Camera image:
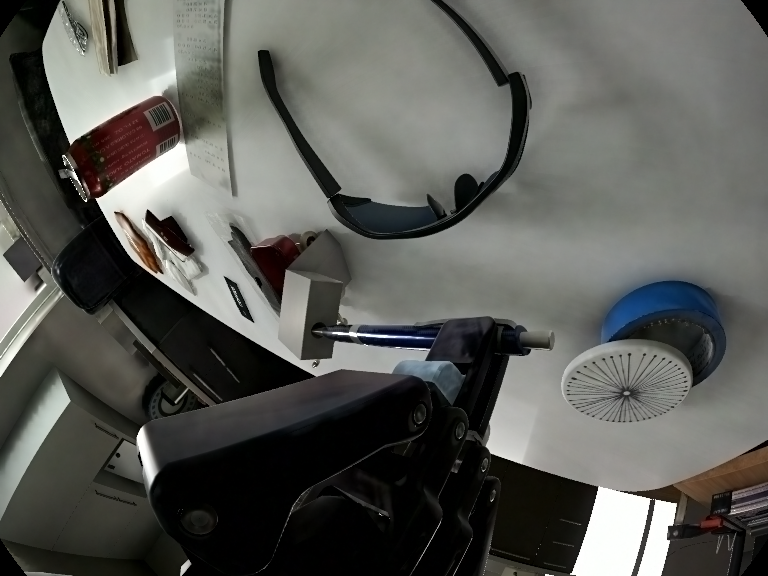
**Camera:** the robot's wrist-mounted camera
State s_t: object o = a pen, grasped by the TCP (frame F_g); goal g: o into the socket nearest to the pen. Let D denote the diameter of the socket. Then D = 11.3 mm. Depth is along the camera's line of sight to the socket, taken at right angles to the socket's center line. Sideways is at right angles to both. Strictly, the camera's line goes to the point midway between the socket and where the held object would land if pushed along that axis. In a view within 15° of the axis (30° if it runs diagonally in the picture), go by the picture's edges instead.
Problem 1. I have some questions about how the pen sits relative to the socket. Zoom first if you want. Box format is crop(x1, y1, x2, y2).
crop(260, 300, 360, 400)
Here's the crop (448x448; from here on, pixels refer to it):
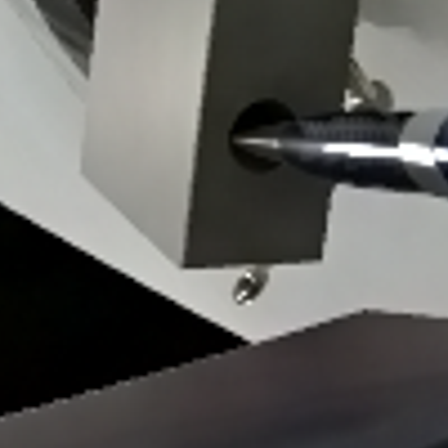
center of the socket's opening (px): x=263, y=136
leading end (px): x=237, y=139
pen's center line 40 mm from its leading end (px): x=407, y=151
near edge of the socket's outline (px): x=236, y=117
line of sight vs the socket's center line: 33°
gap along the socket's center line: 2 mm
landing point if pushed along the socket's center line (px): x=231, y=135
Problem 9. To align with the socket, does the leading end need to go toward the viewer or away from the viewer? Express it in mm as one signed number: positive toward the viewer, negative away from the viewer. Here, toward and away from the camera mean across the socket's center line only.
-5
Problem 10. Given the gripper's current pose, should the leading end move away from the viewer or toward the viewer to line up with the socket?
away
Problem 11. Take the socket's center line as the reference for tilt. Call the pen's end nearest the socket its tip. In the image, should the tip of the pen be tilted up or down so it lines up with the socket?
up
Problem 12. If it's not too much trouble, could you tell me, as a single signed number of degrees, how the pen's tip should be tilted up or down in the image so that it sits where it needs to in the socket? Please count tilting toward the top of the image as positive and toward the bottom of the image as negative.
+15°
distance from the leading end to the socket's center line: 5 mm
